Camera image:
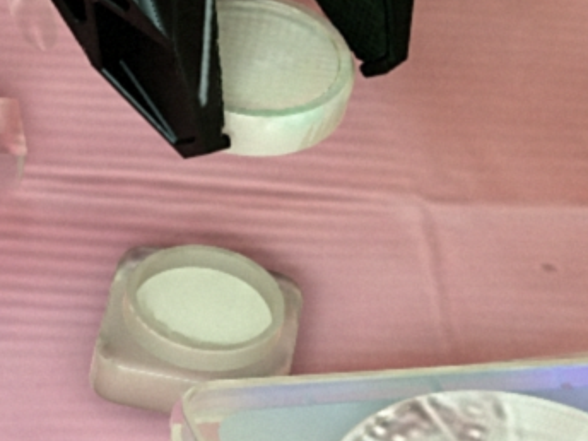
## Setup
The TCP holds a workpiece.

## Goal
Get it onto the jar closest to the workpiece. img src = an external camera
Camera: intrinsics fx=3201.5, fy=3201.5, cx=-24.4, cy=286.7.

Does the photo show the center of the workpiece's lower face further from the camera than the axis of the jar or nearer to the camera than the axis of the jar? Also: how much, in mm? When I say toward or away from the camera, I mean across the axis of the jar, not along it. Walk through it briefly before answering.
Bottom at (244, 88), jar at (207, 297)
Gap along the axis ≈ 45.7 mm
Pushed straight on, it lands at (192, 323)
Its miss has a component of 29.0 px nearer to the camera
Scale that way ≈ 4.16 px/mm
Offset = 29.0 / 4.16 = 7.0 mm
Answer: nearer, 7.0 mm
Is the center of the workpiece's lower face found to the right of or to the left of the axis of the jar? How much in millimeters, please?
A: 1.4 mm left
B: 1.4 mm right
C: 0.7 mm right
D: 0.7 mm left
A
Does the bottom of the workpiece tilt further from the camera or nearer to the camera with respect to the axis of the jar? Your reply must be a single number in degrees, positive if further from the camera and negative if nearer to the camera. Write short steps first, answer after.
Bottom at (244, 88)
10 mm back along its center line: (256, 33)
If it were straight, that would be at (257, 32)
The difference has a component of 1.1 px nearer to the camera
At about 4.04 px/mm, that's 1.1 / 4.04 = 0.3 mm
Its back end leans asin(0.3 / 10) = 2° that way, so its bottom points further from the camera
Answer: 2
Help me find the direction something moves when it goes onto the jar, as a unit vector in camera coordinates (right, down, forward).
[-0.12, 0.75, 0.65]
